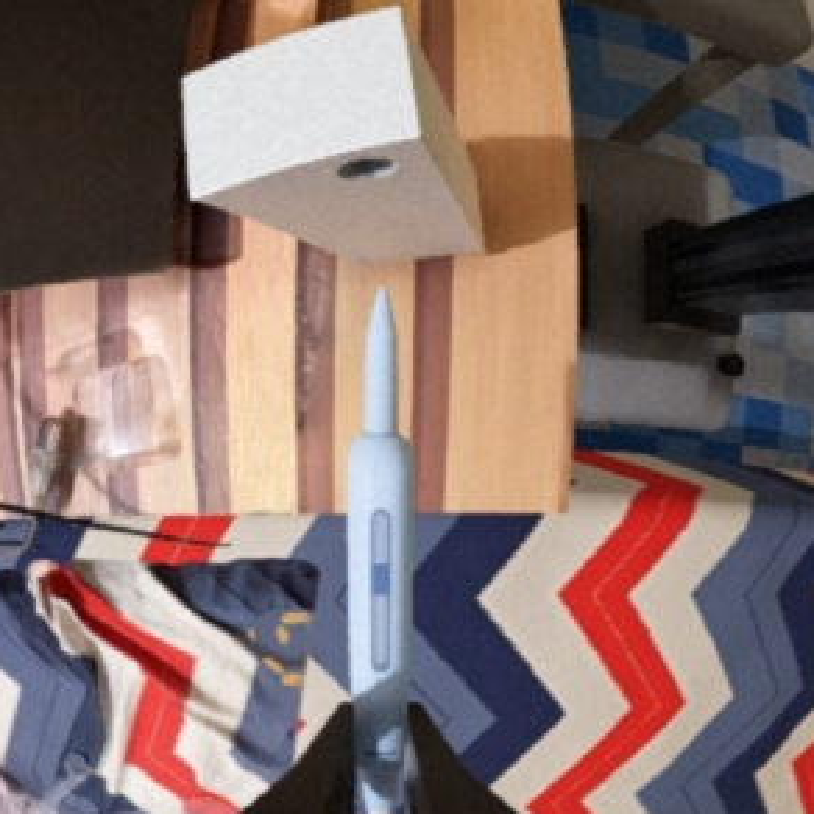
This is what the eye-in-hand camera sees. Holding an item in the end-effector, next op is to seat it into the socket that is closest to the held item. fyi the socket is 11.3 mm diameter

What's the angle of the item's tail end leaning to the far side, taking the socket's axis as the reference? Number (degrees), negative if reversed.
-4
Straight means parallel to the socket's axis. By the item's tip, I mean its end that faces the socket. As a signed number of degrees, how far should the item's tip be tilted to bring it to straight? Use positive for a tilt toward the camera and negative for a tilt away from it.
+4°
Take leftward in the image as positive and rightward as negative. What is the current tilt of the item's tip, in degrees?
-7°
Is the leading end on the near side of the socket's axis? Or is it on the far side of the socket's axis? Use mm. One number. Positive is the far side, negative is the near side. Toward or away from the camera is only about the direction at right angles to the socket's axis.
-0.3
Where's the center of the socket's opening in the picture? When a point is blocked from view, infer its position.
(367, 169)
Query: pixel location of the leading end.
(382, 287)
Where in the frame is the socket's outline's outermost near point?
(366, 158)
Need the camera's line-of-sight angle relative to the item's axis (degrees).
76
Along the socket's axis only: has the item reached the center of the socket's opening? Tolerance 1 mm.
no
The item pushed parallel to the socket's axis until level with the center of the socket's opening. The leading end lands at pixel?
(368, 168)
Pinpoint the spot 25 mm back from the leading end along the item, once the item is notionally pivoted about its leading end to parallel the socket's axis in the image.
(398, 420)
